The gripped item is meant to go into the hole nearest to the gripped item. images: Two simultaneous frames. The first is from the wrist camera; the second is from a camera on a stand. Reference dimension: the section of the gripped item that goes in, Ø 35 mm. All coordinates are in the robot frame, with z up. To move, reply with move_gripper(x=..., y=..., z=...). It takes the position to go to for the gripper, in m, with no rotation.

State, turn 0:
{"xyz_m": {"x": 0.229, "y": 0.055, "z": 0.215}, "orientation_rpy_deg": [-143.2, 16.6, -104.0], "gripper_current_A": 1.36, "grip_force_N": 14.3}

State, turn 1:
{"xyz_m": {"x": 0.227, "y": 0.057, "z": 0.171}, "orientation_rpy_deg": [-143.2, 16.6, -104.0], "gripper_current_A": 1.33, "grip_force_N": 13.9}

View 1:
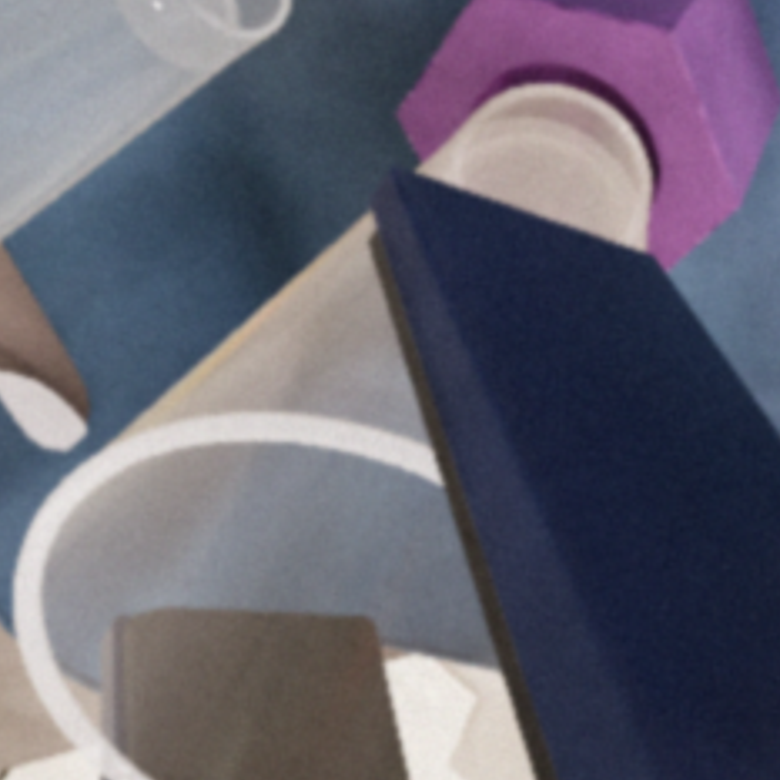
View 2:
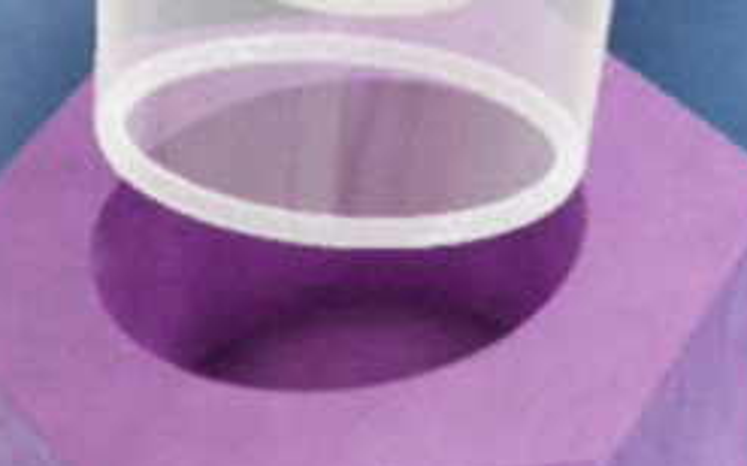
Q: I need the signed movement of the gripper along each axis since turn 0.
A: {"x": -0.002, "y": 0.002, "z": -0.044}

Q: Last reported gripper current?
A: 1.33 A

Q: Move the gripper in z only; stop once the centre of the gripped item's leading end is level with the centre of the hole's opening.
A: move_gripper(x=0.227, y=0.057, z=0.164)

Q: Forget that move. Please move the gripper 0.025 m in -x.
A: move_gripper(x=0.202, y=0.057, z=0.171)
